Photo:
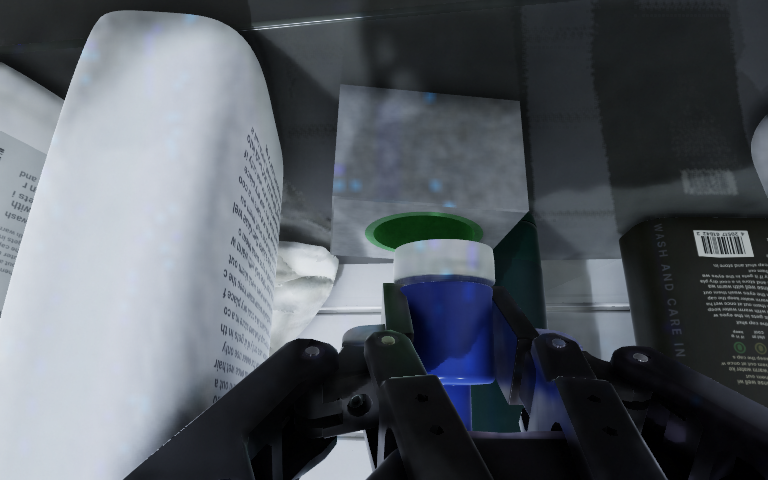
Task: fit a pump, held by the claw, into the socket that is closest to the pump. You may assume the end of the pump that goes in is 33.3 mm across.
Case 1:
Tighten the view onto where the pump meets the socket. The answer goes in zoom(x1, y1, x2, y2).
zoom(310, 150, 580, 420)
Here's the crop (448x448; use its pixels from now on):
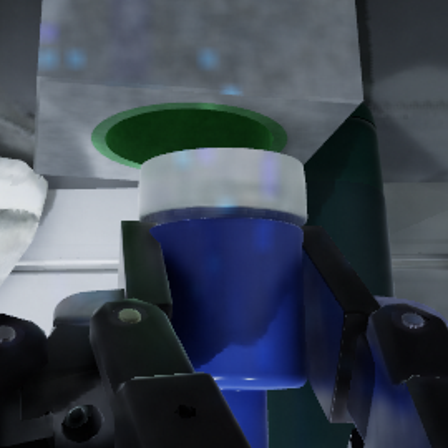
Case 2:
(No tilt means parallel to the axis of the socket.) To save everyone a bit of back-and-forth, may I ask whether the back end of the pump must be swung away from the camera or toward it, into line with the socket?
Toward
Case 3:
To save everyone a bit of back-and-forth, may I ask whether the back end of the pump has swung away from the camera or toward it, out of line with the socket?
Away
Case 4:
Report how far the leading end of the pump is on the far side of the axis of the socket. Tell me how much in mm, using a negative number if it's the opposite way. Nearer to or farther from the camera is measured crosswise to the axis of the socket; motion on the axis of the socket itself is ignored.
-1
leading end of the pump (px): (220, 170)
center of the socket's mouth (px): (188, 142)
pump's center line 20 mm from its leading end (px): (222, 268)
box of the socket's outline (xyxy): [105, 108, 272, 170]
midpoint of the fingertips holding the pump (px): (216, 270)
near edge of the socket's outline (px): (186, 107)
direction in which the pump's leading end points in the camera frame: [0.01, -0.96, 0.28]
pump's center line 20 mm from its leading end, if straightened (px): (222, 267)
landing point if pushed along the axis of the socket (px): (220, 140)
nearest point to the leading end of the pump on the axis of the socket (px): (188, 171)
